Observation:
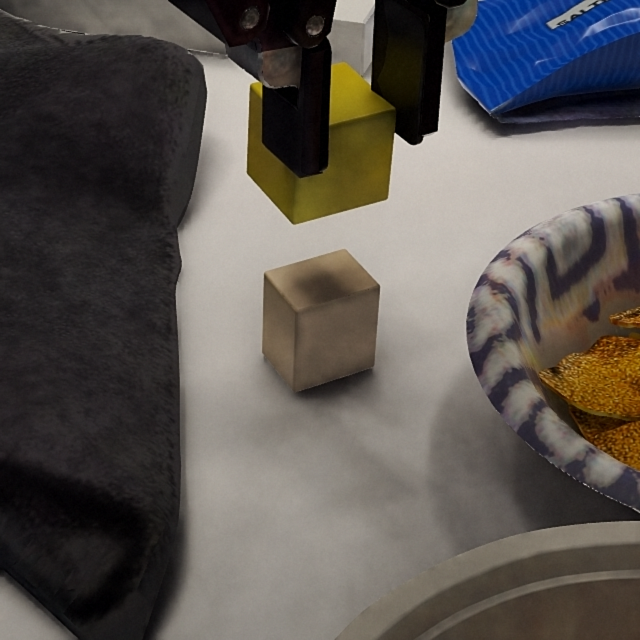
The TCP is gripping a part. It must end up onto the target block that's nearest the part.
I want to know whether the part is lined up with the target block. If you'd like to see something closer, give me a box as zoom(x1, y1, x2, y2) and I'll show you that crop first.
zoom(180, 130, 410, 360)
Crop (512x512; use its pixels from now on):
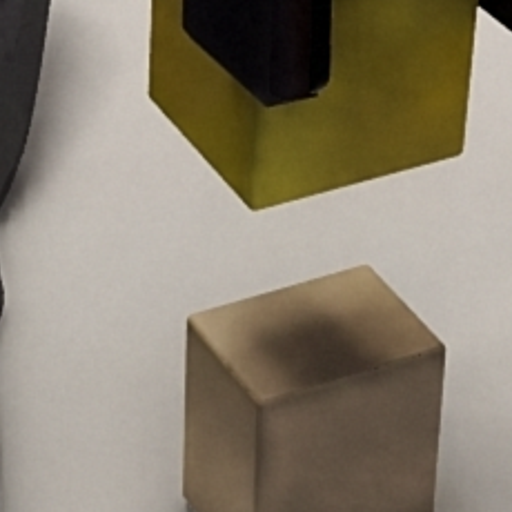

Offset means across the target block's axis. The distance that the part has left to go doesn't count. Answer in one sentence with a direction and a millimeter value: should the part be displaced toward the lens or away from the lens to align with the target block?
It should be displaced 3.5 mm toward the lens.

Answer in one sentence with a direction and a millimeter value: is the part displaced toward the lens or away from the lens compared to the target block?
It is displaced 3.5 mm away from the lens.

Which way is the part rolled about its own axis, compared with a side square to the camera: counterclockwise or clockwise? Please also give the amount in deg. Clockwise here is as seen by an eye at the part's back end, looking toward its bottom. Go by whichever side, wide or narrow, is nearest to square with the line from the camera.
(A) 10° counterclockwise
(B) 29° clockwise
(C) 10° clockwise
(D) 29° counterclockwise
D

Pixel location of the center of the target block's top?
[315, 328]

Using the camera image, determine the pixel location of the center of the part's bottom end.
[304, 127]

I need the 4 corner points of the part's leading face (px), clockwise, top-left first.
[144, 98], [353, 45], [467, 157], [251, 215]

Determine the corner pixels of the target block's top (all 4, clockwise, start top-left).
[181, 312], [368, 259], [451, 345], [260, 402]

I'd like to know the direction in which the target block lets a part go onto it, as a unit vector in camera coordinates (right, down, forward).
[-0.01, 0.81, 0.59]

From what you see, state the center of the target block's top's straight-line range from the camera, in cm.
45.9 cm

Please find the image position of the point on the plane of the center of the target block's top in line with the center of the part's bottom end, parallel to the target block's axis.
[302, 313]

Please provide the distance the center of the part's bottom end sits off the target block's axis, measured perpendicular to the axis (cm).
0.39 cm

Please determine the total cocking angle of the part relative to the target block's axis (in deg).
1°
